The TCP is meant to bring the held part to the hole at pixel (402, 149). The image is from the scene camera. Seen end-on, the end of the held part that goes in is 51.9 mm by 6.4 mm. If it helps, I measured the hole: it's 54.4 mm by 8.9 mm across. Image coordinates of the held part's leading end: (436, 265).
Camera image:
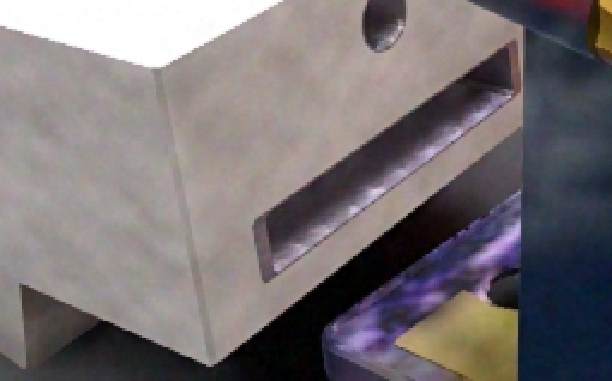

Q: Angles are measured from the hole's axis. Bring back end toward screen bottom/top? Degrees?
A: Toward screen top, 2°

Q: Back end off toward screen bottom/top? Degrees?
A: Toward screen bottom, 2°

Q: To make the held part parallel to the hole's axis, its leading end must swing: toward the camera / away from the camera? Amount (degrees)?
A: 4° toward

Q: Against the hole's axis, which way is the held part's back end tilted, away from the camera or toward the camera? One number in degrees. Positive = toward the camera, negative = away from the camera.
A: +4

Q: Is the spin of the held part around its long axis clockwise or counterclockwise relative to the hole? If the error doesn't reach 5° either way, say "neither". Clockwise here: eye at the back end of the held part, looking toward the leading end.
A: neither

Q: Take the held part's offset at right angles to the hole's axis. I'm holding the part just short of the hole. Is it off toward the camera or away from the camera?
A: It's off away from the camera.

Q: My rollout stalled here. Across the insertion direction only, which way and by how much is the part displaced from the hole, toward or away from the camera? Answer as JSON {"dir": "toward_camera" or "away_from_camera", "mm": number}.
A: {"dir": "away_from_camera", "mm": 14.4}

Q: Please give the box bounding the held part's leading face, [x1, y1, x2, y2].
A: [312, 175, 540, 370]

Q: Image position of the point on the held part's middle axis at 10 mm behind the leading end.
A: (487, 285)

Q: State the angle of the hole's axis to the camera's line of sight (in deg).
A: 53

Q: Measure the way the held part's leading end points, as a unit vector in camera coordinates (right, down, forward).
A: [-0.76, -0.13, 0.64]

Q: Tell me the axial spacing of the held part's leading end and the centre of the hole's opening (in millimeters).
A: 1.7

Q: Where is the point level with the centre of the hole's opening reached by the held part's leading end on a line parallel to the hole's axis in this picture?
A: (427, 262)
